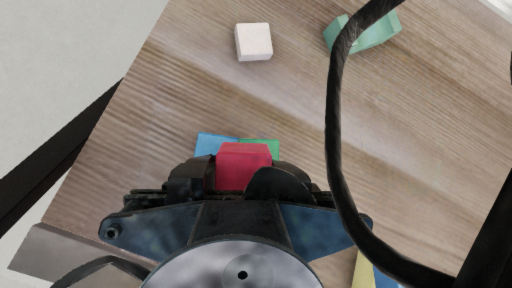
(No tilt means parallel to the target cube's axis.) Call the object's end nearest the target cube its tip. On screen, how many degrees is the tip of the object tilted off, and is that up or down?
15.1°, up
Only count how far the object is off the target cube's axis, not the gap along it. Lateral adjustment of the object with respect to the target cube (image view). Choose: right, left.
Right
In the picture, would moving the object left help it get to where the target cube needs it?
No
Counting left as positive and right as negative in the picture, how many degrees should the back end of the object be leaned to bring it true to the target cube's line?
-8.7°
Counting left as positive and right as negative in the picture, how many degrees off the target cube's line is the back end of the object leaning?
8.7°
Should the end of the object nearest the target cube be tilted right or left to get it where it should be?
left
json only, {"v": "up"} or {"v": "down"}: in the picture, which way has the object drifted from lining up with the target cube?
{"v": "down"}
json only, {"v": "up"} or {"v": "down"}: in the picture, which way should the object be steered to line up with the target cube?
{"v": "up"}
